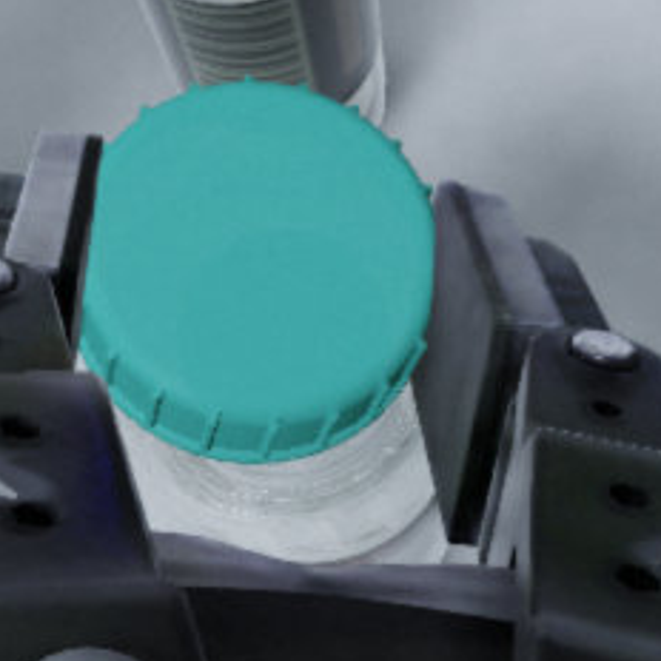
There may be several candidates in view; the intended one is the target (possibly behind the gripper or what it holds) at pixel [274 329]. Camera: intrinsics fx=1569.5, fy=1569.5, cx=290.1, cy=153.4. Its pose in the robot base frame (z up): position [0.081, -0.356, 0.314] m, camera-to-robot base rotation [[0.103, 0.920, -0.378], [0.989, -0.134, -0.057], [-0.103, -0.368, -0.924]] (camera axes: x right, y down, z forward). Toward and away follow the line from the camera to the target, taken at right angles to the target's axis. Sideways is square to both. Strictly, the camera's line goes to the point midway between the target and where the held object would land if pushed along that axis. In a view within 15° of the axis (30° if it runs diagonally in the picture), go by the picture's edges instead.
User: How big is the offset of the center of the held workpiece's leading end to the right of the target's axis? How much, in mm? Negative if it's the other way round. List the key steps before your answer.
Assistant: Bottom at (249, 280), target at (274, 329)
Gap along the axis ≈ 19.3 mm
Pushed straight on, it lands at (269, 327)
Its miss has a component of 3.0 px left
Scale that way ≈ 8.32 px/mm
Offset = 3.0 / 8.32 = 0.4 mm
So: -0.4
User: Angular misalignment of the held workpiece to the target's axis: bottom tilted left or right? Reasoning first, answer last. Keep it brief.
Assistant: Bottom at (249, 280)
10 mm back along its center line: (260, 245)
If it were straight, that would be at (237, 251)
The difference has a component of 24.0 px right
At about 9.69 px/mm, that's 24.0 / 9.69 = 2.5 mm
Its top leans asin(2.5 / 10) = 14° that way, so its bottom points left
So: Left
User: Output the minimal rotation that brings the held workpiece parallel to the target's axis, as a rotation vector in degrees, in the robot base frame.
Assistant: [14, 3, 0]
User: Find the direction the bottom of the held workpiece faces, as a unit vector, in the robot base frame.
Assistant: [0.05, -0.24, -0.97]
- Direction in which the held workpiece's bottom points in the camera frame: [-0.14, 0.44, 0.89]
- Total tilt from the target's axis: 14 degrees
